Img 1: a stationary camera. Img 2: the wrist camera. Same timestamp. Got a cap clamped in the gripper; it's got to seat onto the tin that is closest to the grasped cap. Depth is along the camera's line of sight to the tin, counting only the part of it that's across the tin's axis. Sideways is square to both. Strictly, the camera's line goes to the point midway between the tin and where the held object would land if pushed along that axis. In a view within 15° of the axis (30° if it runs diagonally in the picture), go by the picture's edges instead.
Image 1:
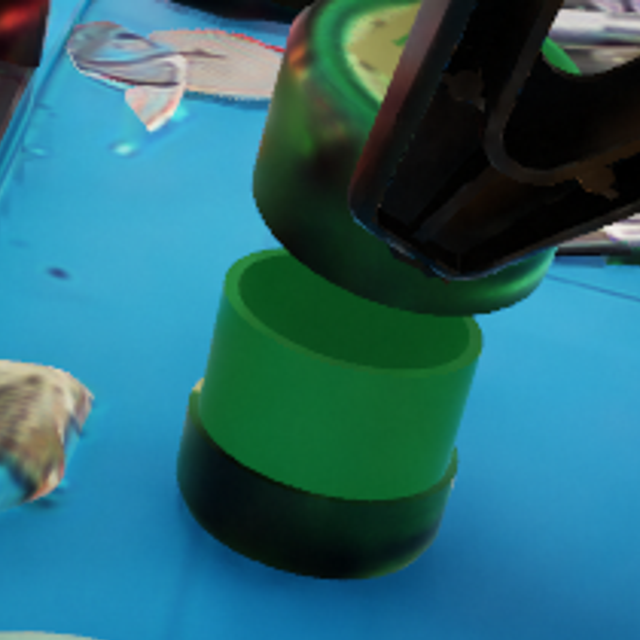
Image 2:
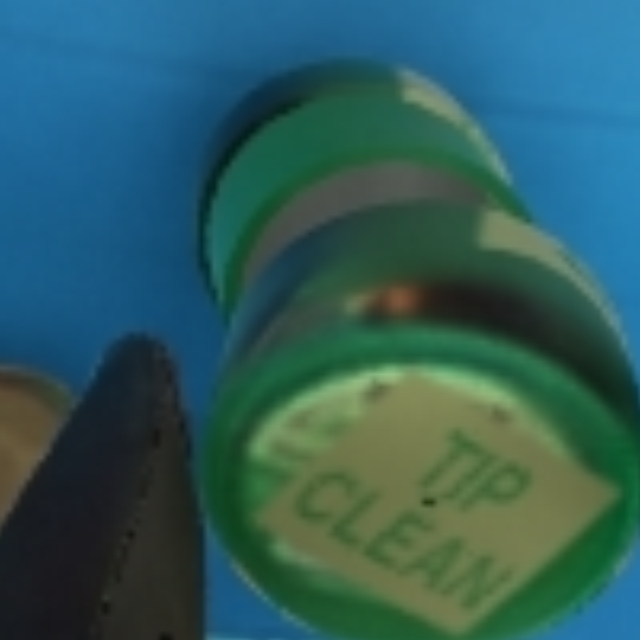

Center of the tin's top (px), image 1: (355, 309)
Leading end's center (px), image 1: (403, 215)
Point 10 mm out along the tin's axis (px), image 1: (378, 216)
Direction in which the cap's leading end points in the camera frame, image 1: [-0.30, 0.64, 0.71]
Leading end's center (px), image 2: (425, 381)
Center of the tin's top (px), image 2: (388, 297)
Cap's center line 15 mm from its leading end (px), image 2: (429, 484)
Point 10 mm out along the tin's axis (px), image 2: (414, 351)
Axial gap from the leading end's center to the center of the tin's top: 10 mm
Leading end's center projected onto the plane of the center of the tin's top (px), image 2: (398, 324)
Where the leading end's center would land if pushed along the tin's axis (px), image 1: (379, 310)

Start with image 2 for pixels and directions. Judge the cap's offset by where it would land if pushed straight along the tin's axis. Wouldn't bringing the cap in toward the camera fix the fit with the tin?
Yes

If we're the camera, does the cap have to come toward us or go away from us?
toward us

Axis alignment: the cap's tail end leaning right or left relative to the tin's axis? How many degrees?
Left, 11°

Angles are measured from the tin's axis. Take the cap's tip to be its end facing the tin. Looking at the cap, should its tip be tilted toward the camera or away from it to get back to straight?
toward

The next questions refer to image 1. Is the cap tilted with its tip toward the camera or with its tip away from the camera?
It's tilted 11° with its tip away from the camera.

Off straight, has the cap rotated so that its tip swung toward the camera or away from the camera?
Away from the camera

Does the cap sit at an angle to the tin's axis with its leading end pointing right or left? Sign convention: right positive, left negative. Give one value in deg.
-3

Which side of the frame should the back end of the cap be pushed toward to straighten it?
Left

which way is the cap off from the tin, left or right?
right
